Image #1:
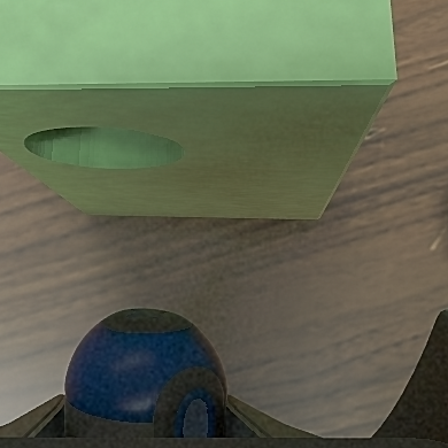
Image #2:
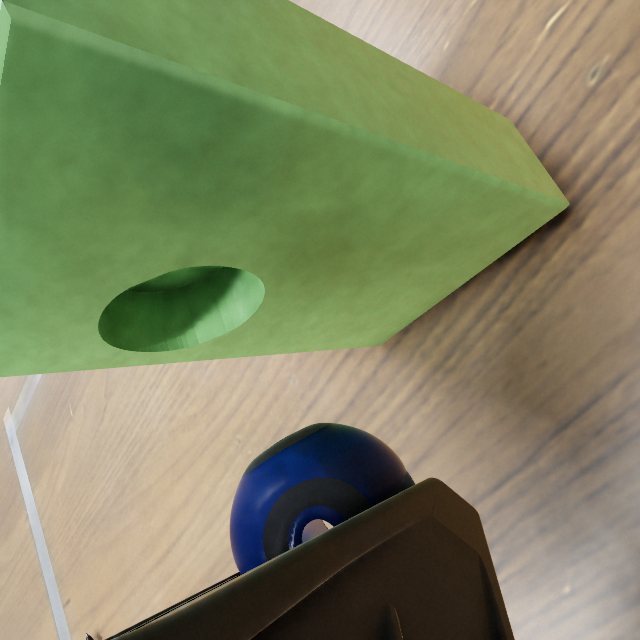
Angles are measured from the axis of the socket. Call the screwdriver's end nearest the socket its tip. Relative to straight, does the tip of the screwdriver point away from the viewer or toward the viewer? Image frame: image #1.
toward

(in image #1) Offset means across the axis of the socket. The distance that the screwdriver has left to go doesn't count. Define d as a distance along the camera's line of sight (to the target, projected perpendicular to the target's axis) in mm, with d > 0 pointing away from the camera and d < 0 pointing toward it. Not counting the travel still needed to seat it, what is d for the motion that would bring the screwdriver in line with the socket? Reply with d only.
-3.7

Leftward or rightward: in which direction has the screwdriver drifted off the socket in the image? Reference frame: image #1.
Rightward
